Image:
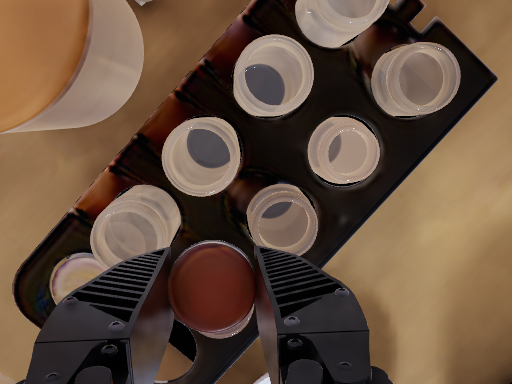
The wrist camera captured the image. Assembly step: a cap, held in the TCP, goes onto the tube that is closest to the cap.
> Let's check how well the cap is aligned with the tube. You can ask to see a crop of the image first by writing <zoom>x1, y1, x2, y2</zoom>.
<zoom>50, 114, 320, 384</zoom>
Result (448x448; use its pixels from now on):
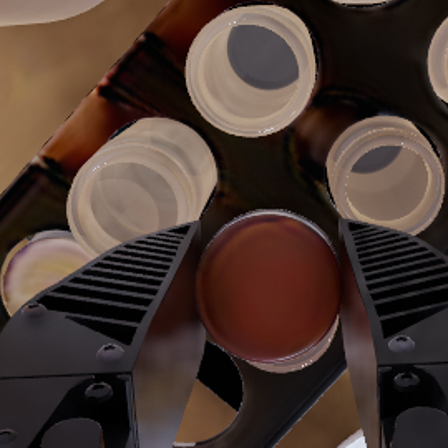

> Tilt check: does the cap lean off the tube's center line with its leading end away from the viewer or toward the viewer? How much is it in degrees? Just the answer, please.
away, 11°

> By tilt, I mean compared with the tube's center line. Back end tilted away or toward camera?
toward

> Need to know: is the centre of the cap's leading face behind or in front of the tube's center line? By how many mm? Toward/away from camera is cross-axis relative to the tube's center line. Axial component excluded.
in front, 14 mm

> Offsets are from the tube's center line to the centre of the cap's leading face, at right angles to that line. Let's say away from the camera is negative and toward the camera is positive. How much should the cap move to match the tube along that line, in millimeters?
-14 mm

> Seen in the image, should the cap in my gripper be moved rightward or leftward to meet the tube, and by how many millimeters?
Rightward, 3 mm

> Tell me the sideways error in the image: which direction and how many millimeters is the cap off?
Left, 3 mm
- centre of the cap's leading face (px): [270, 280]
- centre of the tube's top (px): [280, 321]
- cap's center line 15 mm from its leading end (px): [268, 289]
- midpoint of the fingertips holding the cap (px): [272, 278]
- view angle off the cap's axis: 6°
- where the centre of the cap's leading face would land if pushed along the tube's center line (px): [272, 262]
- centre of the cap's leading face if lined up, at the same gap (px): [279, 343]
